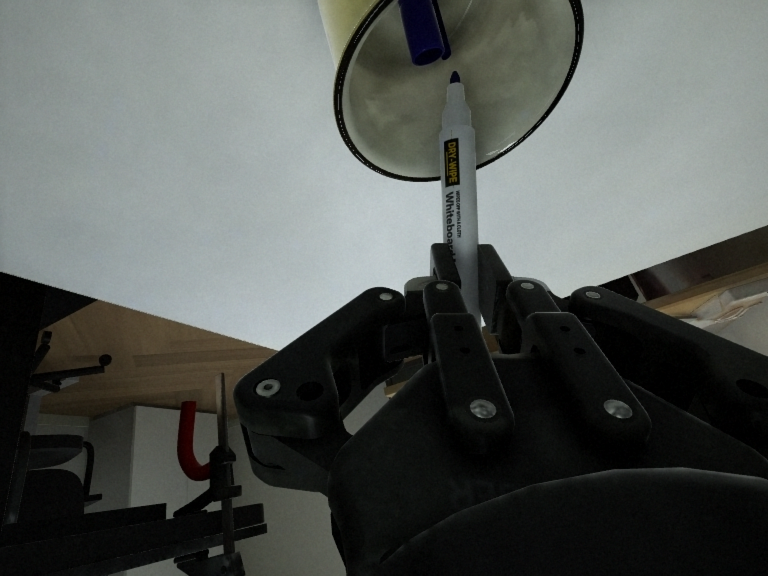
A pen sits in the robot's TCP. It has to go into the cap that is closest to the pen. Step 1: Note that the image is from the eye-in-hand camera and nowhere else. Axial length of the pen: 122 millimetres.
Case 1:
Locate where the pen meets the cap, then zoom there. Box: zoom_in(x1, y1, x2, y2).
zoom_in(370, 0, 520, 150)
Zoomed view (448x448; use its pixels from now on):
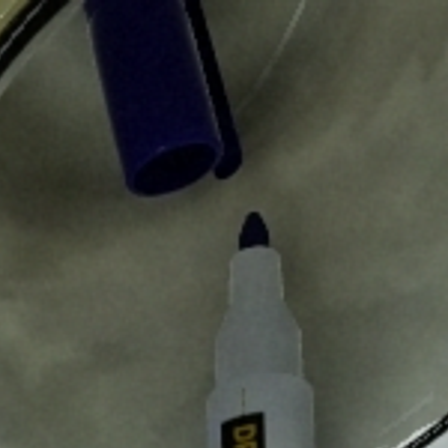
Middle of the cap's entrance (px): x=174, y=169
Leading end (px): x=253, y=212
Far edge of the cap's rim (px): x=180, y=187
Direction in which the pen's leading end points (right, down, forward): [-0.02, -1.00, 0.09]
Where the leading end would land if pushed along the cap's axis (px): x=230, y=123
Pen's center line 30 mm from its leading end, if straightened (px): x=304, y=412

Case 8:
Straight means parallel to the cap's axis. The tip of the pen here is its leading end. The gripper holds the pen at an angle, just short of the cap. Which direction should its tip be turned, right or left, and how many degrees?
Left, 11.5 degrees

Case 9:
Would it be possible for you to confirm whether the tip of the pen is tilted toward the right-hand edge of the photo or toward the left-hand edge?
It is tilted toward the right-hand edge.

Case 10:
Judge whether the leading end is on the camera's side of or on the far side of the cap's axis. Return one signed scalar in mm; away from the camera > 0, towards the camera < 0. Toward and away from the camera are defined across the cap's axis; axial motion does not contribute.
-6.9

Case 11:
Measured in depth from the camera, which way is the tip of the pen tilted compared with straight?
Away from the camera

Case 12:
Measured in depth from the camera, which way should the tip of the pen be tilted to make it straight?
Toward the camera
